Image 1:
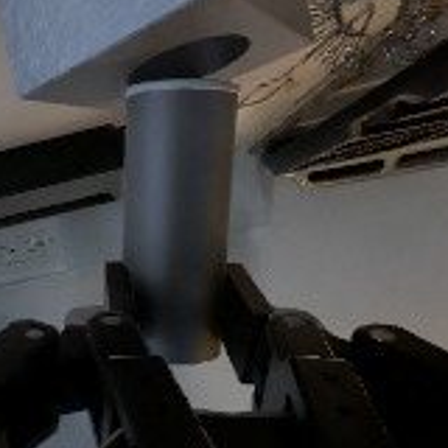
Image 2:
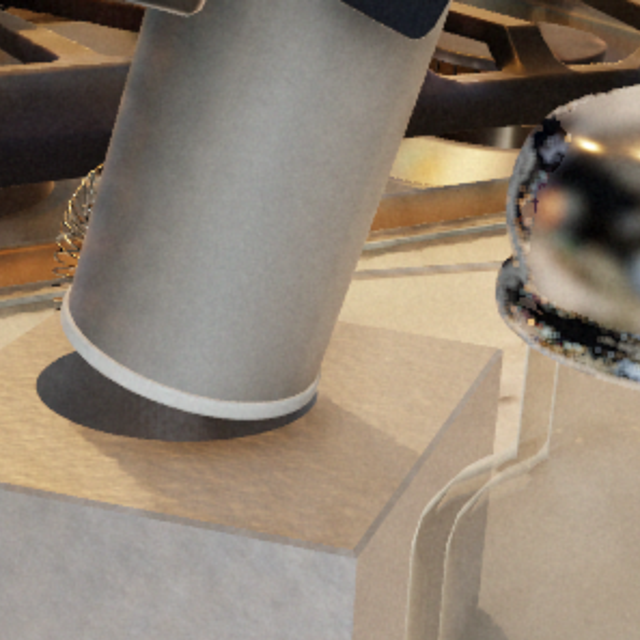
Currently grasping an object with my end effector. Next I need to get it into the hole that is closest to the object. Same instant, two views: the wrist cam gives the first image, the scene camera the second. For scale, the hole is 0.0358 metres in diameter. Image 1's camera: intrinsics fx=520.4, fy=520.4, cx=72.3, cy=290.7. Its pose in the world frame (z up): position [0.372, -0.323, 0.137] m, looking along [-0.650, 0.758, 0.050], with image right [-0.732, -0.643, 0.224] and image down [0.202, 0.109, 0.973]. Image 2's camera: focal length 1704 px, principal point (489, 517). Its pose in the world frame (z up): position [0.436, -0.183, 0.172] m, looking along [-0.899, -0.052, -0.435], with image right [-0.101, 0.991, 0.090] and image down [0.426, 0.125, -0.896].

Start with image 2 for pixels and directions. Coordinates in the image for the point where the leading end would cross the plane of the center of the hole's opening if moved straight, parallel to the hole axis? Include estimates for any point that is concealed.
(190, 393)
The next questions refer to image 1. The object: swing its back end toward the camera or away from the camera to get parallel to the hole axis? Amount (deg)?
5.7° toward
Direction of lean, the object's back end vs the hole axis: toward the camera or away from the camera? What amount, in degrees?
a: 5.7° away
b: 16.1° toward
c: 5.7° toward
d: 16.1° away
a
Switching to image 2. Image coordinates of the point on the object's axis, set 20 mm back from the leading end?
(235, 206)
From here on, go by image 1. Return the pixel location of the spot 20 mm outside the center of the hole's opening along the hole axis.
(201, 132)
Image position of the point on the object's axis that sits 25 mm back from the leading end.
(177, 176)
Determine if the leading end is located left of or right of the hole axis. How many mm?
2.9 mm left
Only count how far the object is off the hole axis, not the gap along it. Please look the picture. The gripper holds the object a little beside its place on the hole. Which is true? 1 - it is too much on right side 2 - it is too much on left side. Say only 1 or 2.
2
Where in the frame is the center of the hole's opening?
(187, 64)
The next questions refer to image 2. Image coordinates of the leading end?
(191, 347)
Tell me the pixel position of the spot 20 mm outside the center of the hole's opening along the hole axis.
(180, 236)
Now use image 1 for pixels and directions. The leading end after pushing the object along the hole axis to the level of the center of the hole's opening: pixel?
(177, 67)
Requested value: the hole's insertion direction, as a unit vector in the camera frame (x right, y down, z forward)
[-0.22, -0.97, -0.05]
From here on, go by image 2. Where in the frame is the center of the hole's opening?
(178, 385)
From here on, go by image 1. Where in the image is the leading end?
(181, 88)
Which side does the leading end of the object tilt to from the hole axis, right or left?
right
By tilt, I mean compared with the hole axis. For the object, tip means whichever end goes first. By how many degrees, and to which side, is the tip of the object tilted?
15.2° to the right
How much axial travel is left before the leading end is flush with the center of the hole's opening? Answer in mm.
6.3 mm
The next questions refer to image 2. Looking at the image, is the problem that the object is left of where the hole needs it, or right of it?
It's right of it.
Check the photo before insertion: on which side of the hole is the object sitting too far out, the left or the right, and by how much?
The right, 1.5 mm
